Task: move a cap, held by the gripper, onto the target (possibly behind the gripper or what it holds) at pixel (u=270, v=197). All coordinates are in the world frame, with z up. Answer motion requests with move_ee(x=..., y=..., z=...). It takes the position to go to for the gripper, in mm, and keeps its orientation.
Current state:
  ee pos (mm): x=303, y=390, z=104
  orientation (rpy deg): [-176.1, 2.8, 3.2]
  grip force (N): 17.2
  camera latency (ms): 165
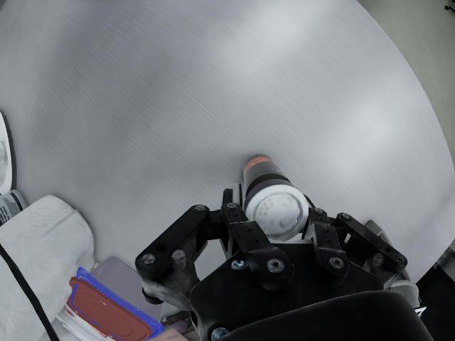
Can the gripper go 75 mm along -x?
move_ee(x=228, y=390, z=104)
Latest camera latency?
165 ms
